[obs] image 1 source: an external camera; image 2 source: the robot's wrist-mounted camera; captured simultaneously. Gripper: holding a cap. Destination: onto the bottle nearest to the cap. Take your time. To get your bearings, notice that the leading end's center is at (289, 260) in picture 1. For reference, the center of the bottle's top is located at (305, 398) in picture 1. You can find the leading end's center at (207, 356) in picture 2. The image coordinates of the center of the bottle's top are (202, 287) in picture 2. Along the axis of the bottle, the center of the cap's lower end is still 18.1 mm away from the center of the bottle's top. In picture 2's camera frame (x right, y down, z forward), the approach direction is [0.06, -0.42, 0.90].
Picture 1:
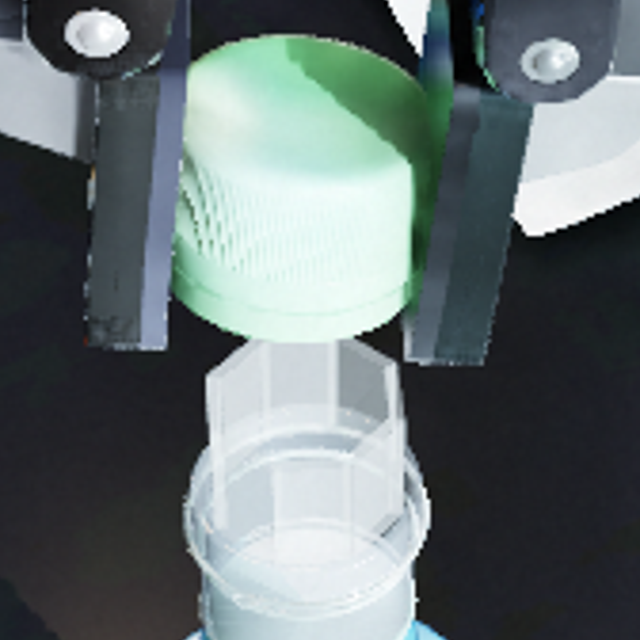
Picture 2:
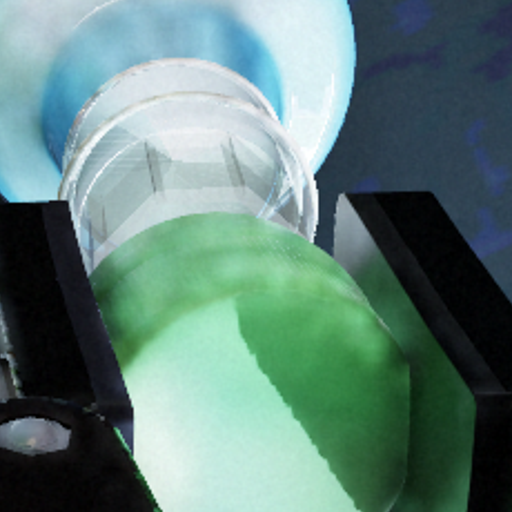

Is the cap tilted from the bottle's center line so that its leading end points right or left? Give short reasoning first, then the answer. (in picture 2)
Leading end at (207, 356)
10 mm back along its center line: (232, 399)
If it were straight, that would be at (219, 410)
The difference has a component of 14.9 px right
At about 12.98 px/mm, that's 14.9 / 12.98 = 1.1 mm
Its back end leans asin(1.1 / 10) = 6° that way, so its leading end points left
Final answer: left
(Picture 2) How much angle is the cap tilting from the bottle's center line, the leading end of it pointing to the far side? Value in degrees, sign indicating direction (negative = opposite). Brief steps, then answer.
If it were straight, the cap would be seen about 26° from end-on
It's seen about 23° from end-on
Its back end leans 26 - 23 = 3° to the near side, so its leading end points to the far side
Final answer: 3
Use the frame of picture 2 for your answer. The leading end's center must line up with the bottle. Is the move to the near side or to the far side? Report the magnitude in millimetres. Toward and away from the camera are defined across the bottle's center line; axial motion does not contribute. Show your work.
Picture 2: leading end at (207, 356), bottle at (202, 287)
Picture 1: leading end at (289, 260), bottle at (305, 398)
Let g be the gap along the axis, d the offset away from picture 2's camera, and s the offset to the right in picture 2
s ≈ -0.8 mm
In picture 2 it looks 5.6 mm out along the axis: 0.4 g + 0.91 d = 5.6
In picture 1 it looks 13.4 mm out along the axis: 0.68 g - 0.71 d + 0.19 s = 13.4
Solving: g = 18.1 mm, d = -1.8 mm
Final answer: 1.8 mm to the far side
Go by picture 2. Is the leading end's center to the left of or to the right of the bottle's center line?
left
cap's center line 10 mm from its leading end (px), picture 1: (298, 179)
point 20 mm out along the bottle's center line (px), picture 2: (224, 383)
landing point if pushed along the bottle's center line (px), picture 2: (189, 271)
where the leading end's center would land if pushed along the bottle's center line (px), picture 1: (292, 387)
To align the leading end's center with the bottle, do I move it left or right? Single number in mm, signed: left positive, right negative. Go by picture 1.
-1.3
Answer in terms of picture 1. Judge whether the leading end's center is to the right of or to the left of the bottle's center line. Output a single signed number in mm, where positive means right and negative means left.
-1.3
